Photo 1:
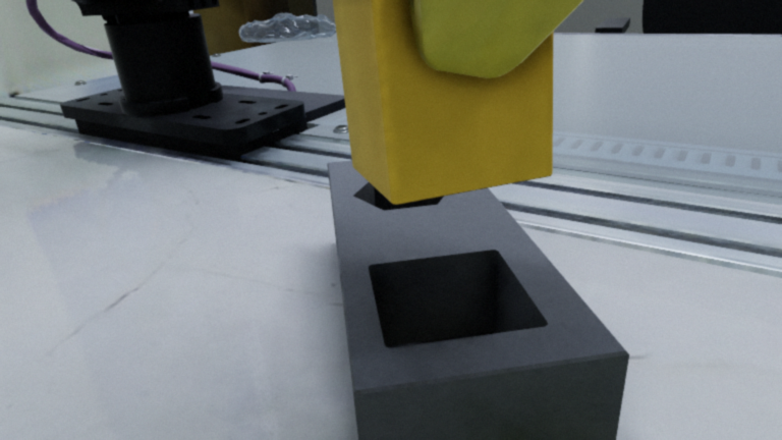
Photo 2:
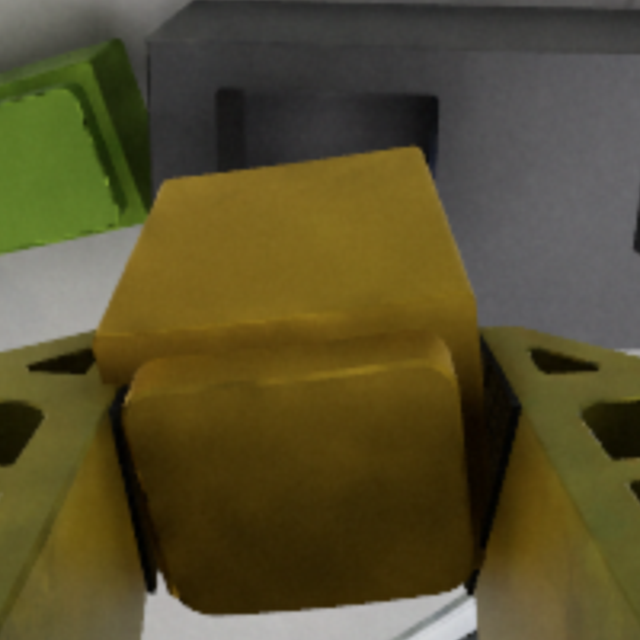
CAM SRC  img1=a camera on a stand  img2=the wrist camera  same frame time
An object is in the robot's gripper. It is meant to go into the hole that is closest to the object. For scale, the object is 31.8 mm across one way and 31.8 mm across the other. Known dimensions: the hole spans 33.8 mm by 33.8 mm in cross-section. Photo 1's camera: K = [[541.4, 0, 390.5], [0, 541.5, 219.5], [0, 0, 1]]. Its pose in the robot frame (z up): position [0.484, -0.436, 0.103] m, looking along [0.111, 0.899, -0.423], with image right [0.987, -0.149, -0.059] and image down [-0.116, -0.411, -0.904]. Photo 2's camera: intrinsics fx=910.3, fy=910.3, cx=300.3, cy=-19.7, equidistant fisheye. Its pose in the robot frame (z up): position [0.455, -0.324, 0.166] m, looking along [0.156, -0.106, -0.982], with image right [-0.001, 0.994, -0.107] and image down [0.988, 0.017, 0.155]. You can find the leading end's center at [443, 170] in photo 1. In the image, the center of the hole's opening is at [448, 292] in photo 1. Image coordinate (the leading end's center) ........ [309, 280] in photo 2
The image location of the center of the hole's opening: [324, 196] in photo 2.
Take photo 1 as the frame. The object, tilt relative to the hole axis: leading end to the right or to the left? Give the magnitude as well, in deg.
right, 2°

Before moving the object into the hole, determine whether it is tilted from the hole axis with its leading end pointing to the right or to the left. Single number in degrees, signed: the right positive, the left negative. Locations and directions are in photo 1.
+2

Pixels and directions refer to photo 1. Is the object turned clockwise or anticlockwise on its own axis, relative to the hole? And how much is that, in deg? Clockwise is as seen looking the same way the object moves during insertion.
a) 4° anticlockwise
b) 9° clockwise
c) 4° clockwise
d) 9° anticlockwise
d

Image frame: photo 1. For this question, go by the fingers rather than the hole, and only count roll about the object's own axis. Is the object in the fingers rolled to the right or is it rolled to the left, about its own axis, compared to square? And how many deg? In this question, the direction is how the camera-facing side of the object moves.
right, 10°

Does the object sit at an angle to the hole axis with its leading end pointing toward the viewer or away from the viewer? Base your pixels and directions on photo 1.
toward

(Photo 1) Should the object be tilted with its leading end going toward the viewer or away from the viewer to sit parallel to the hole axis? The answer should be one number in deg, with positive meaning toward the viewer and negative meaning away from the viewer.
-5

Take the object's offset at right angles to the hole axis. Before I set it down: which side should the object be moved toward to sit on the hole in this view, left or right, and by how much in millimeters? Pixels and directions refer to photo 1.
Right, 0.6 millimeters

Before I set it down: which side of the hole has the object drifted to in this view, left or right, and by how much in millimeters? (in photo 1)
Left, 0.6 millimeters

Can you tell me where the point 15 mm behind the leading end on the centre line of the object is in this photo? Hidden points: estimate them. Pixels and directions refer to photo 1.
[439, 97]

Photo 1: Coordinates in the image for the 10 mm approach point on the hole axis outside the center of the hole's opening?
[448, 253]

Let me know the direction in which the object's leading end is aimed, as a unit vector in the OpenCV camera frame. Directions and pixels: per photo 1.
[0.09, 0.94, 0.34]

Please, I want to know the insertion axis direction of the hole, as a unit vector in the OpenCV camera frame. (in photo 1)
[0.06, 0.90, 0.42]

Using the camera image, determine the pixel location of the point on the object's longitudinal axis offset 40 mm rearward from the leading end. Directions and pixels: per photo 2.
[306, 482]

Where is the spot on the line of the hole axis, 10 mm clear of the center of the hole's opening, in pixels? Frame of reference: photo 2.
[319, 222]

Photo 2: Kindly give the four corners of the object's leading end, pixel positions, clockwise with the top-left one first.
[160, 179], [421, 143], [447, 367], [208, 397]

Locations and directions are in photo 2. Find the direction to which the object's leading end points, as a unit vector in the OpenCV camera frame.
[0.01, -0.13, 0.99]

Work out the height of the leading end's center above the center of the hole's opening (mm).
29.2 mm

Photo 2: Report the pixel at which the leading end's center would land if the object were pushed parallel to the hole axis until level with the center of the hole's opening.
[328, 193]

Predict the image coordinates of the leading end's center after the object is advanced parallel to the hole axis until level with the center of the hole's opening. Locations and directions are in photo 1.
[446, 291]

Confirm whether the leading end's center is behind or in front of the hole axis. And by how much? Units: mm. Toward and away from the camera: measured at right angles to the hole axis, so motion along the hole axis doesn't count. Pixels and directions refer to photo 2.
in front, 0.6 mm
